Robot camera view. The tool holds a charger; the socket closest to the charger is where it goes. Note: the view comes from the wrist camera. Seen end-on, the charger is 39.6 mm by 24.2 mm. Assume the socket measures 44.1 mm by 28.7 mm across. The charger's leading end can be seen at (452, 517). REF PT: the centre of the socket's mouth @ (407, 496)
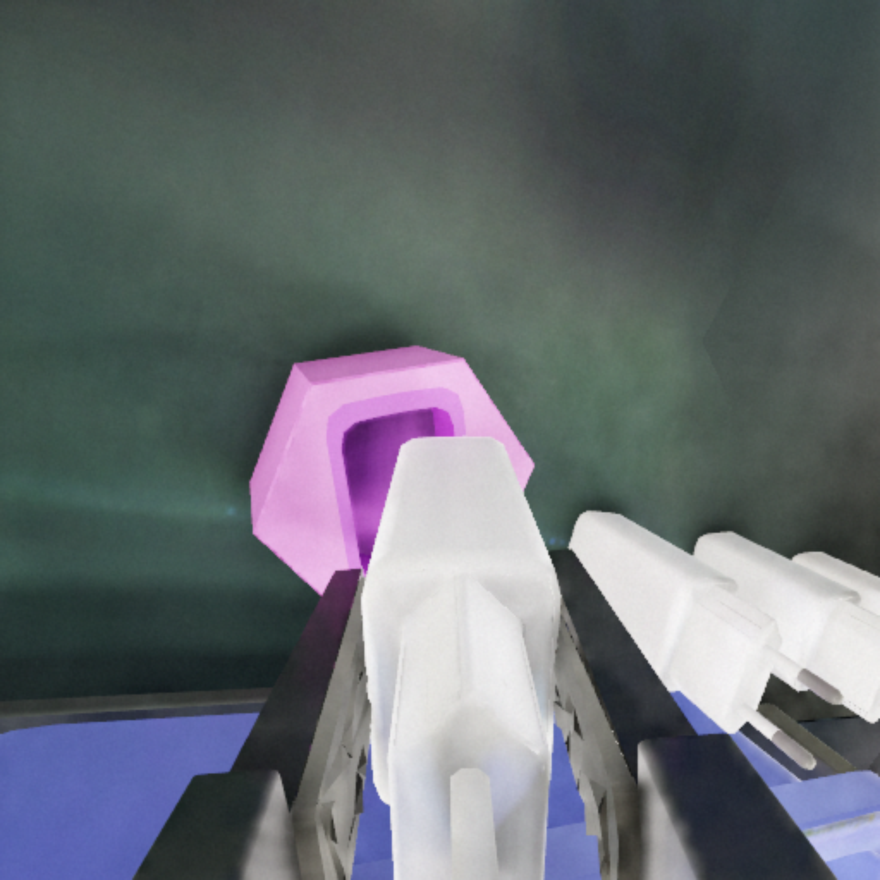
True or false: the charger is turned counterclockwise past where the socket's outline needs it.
False
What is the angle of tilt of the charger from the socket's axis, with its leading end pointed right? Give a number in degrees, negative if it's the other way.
21
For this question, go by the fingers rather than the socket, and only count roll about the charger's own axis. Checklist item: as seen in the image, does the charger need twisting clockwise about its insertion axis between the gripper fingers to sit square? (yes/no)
No
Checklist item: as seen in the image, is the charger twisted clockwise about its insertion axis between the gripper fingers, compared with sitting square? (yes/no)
Yes
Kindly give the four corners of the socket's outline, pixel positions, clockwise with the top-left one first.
(337, 424), (451, 402), (466, 557), (364, 587)
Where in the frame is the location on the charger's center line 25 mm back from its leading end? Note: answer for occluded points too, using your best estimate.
(455, 576)
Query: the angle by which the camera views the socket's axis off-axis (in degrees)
28
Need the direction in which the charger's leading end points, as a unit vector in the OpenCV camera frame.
[0.00, -0.28, 0.96]
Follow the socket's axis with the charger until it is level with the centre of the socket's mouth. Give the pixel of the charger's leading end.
(429, 494)
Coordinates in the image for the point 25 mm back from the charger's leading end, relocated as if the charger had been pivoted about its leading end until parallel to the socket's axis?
(503, 570)
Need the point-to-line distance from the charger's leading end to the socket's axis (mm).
6
